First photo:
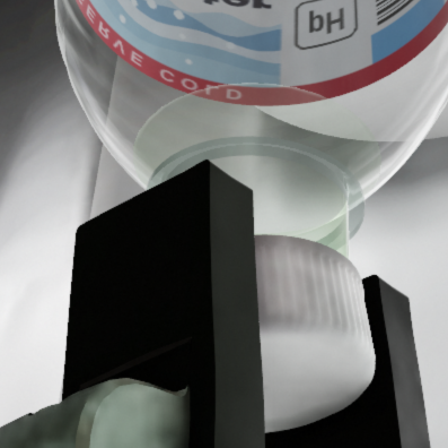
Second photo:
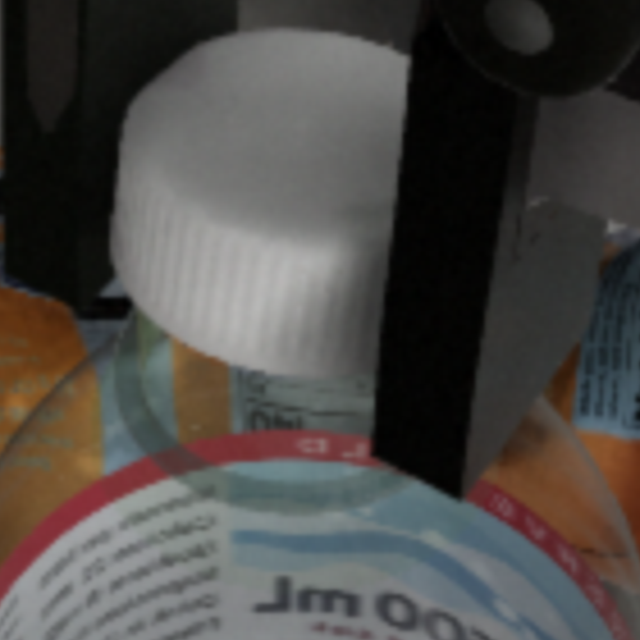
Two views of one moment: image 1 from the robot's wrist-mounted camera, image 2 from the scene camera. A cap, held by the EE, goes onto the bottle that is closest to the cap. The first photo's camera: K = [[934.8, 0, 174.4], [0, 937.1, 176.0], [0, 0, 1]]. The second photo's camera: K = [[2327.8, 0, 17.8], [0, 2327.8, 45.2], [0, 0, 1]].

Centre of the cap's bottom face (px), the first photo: x=248, y=301
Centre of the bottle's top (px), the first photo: x=253, y=213
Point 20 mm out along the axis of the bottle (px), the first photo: x=246, y=358
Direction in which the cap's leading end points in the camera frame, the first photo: [-0.05, -0.77, 0.64]
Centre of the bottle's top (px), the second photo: x=293, y=359
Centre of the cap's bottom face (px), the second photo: x=293, y=249
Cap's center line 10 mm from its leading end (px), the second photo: x=308, y=142
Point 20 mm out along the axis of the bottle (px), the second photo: x=291, y=172
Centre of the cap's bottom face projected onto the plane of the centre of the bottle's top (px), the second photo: x=294, y=363
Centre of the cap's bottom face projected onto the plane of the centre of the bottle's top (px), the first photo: x=253, y=215

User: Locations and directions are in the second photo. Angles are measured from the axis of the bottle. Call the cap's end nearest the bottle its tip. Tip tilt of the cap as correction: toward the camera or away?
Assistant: As correction, the tip should be tilted 6° away from the camera.

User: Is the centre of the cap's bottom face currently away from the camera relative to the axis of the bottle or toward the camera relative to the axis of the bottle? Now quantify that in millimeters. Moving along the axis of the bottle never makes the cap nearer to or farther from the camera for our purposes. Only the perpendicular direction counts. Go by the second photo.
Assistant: 0.4 mm toward

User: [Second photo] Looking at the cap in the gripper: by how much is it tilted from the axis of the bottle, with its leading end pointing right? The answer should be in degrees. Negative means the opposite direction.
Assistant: -7

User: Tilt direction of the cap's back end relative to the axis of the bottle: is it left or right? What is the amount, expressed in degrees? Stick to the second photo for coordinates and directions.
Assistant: 7 deg right
